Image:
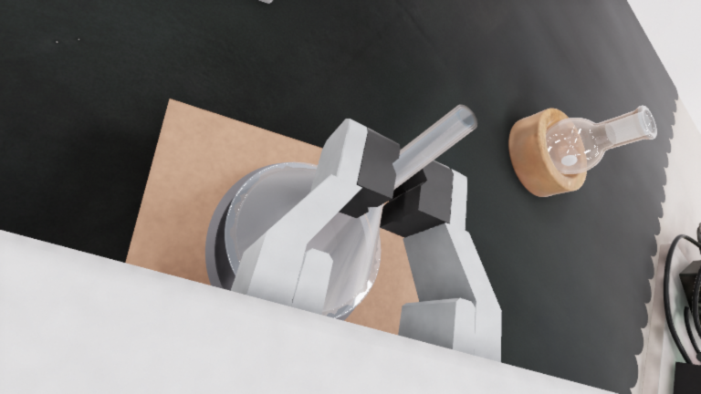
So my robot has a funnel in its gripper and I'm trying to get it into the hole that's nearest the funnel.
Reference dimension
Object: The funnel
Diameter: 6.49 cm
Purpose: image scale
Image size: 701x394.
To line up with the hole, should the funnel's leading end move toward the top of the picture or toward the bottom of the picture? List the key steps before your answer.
Leading end at (310, 236), hole at (299, 248)
Gap along the axis ≈ 17.7 mm
Pushed straight in, it lands at (293, 240)
Its miss has a component of 8.8 px toward the top of the picture
Scale that way ≈ 2.3 px/mm
Offset = 8.8 / 2.3 = 3.8 mm
Final answer: down

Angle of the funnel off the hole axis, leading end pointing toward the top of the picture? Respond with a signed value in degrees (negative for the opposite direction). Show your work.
Leading end at (310, 236)
50 mm back along its center line: (377, 184)
If it were straight, that would be at (387, 217)
The difference has a component of 34.7 px toward the top of the picture
At about 3.57 px/mm, that's 34.7 / 3.57 = 9.7 mm
Its rear end leans asin(9.7 / 50) = 11° that way, so its leading end points toward the bottom of the picture
Final answer: -11

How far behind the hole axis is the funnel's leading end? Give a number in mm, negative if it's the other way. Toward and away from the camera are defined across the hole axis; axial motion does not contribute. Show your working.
Leading end at (310, 236), hole at (299, 248)
Gap along the axis ≈ 17.7 mm
Pushed straight in, it lands at (293, 240)
Its miss has a component of 4.9 px toward the viewer
Scale that way ≈ 2.13 px/mm
Offset = 4.9 / 2.13 = 2.3 mm
Final answer: -2.3
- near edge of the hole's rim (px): (215, 266)
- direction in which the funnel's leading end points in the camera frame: [-0.47, 0.38, 0.80]
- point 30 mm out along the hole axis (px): (332, 241)
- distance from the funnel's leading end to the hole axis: 4.5 mm
